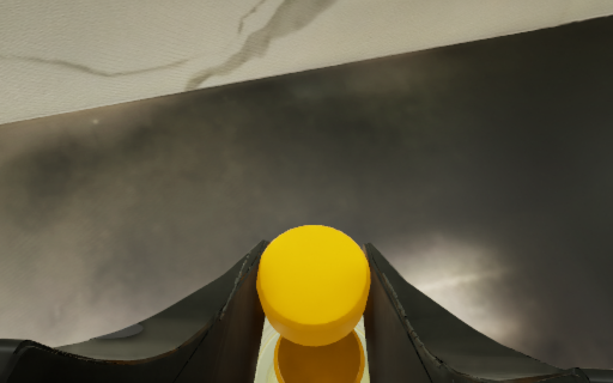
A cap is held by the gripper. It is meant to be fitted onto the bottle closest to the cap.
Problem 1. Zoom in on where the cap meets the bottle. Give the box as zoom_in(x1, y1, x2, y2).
zoom_in(200, 103, 480, 383)
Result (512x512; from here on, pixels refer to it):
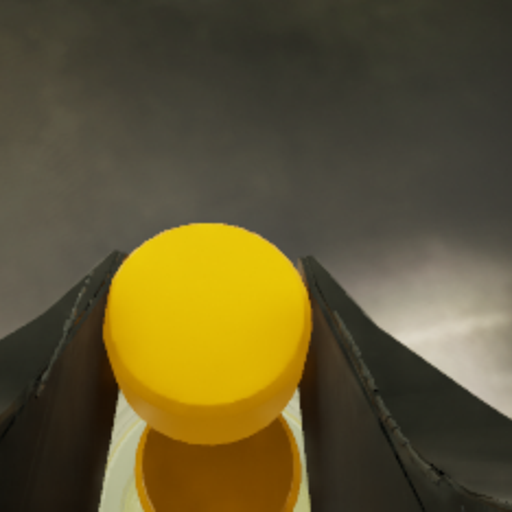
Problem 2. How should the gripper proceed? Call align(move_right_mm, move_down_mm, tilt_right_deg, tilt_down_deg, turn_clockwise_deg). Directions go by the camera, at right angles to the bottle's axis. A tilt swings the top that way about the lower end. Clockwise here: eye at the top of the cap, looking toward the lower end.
align(1.5, 16.5, 1, 6, 0)
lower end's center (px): (208, 347)
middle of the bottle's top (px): (218, 461)
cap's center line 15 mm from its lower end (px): (206, 310)
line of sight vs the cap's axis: 22 degrees
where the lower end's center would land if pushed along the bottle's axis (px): (208, 367)
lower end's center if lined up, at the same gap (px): (218, 449)
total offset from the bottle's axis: 17 mm
